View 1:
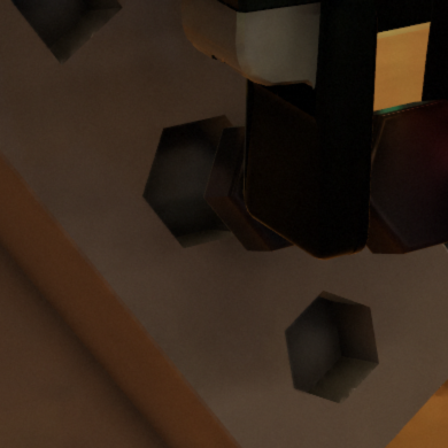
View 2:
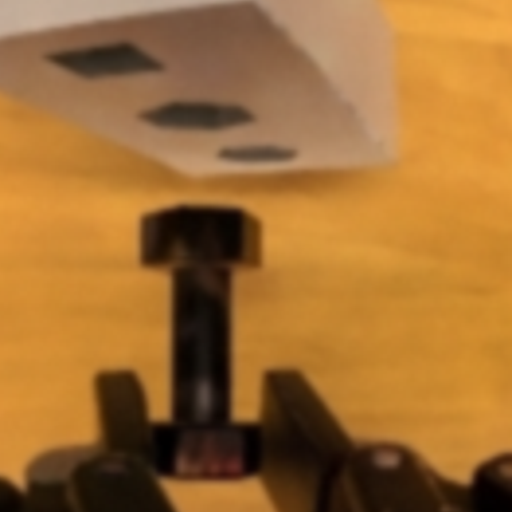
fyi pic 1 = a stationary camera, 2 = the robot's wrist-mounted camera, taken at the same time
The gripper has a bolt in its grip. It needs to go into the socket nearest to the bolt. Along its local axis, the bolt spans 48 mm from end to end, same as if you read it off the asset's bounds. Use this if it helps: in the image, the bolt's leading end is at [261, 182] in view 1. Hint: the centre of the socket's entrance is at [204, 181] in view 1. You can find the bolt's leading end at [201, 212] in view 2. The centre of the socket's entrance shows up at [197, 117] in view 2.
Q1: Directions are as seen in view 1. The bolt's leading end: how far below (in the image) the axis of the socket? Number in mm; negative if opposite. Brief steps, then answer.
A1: Leading end at [261, 182], socket at [204, 181]
Gap along the axis ≈ 18.2 mm
Pushed straight in, it lands at [207, 178]
Its miss has a component of 2.8 px toward the top of the picture
Scale that way ≈ 5.99 px/mm
Offset = 2.8 / 5.99 = 0.5 mm
=> -0.5
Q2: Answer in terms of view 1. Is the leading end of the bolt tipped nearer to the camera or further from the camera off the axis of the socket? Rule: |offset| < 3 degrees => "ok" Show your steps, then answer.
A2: If it were straight, the bolt would be seen about 30° from end-on
It's seen about 29° from end-on
Its rear end leans 30 - 29 = 1° nearer to the camera, so its leading end points further from the camera
=> ok
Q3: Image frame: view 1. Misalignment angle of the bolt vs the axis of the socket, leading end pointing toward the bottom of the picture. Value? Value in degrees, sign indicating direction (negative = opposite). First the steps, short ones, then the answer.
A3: Leading end at [261, 182]
30 mm back along its center line: [359, 178]
If it were straight, that would be at [363, 189]
The difference has a component of 10.6 px toward the top of the picture
At about 6.81 px/mm, that's 10.6 / 6.81 = 1.6 mm
Its rear end leans asin(1.6 / 30) = 3° that way, so its leading end points toward the bottom of the picture
=> 3
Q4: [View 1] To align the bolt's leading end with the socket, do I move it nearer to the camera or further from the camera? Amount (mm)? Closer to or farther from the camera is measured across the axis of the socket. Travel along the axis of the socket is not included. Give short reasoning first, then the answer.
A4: View 1: leading end at [261, 182], socket at [204, 181]
View 2: leading end at [201, 212], socket at [197, 117]
Let g be the gap along the axis, d the offset away from view 1's camera, and s the offset downward in view 1
s ≈ -0.5 mm
In view 1 it looks 9.2 mm out along the axis: 0.47 g + 0.88 d = 9.2
In view 2 it looks 17.6 mm out along the axis: 0.97 g + 0.1 d + 0.21 s = 17.6
Solving: g = 18.2 mm, d = 0.7 mm
=> 0.7 mm nearer
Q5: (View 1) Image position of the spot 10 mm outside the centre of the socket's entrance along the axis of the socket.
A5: [233, 183]
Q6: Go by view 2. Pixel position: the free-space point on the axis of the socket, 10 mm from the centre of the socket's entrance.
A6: [197, 169]
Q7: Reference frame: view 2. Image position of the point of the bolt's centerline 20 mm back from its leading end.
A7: [201, 320]
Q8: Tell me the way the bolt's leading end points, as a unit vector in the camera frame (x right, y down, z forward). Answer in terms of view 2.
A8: [0.01, -1.00, 0.02]
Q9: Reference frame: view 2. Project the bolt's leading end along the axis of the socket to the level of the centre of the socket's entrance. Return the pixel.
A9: [201, 116]
